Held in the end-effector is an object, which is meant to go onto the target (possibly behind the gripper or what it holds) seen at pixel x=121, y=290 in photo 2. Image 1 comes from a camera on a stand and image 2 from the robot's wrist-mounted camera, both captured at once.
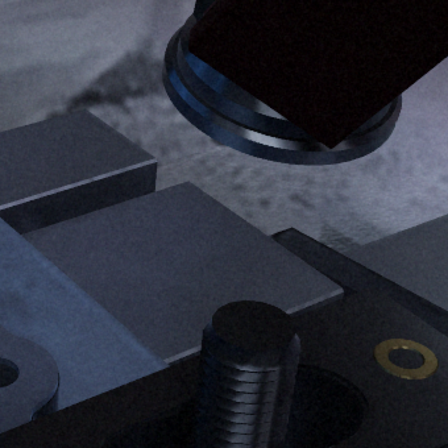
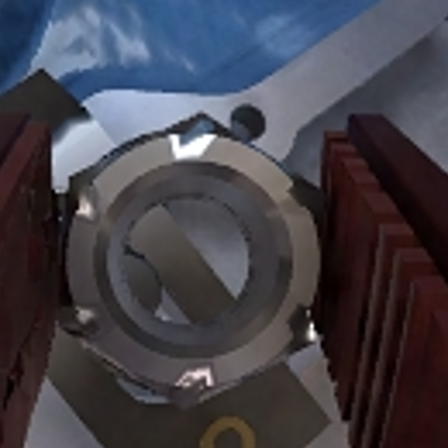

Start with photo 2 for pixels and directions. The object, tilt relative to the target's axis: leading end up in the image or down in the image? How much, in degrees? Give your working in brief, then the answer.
Leading end at (186, 261)
20 mm back along its center line: (191, 260)
If it were straight, that would be at (227, 236)
The difference has a component of 23.6 px down in the image
At about 10.52 px/mm, that's 23.6 / 10.52 = 2.2 mm
Its back end leans asin(2.2 / 20) = 6° that way, so its leading end points up in the image
=> up, 6 degrees
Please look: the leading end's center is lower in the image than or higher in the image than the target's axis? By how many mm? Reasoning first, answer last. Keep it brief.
Leading end at (186, 261), target at (121, 290)
Gap along the axis ≈ 36.6 mm
Pushed straight on, it lands at (143, 286)
Its miss has a component of 4.1 px up in the image
Scale that way ≈ 5.88 px/mm
Offset = 4.1 / 5.88 = 0.7 mm
=> higher, 0.7 mm
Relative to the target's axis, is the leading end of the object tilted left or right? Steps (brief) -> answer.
Leading end at (186, 261)
20 mm back along its center line: (191, 260)
If it were straight, that would be at (227, 236)
The difference has a component of 35.1 px left
At about 10.34 px/mm, that's 35.1 / 10.34 = 3.4 mm
Its back end leans asin(3.4 / 20) = 10° that way, so its leading end points right
=> right
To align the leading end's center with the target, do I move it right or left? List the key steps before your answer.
Leading end at (186, 261), target at (121, 290)
Gap along the axis ≈ 36.6 mm
Pushed straight on, it lands at (143, 286)
Its miss has a component of 22.6 px right
Scale that way ≈ 5.87 px/mm
Offset = 22.6 / 5.87 = 3.9 mm
=> left
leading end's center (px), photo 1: (279, 88)
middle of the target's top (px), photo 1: (253, 324)
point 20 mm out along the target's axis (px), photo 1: (270, 209)
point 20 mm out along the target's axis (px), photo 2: (136, 279)
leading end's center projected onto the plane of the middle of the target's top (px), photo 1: (248, 309)
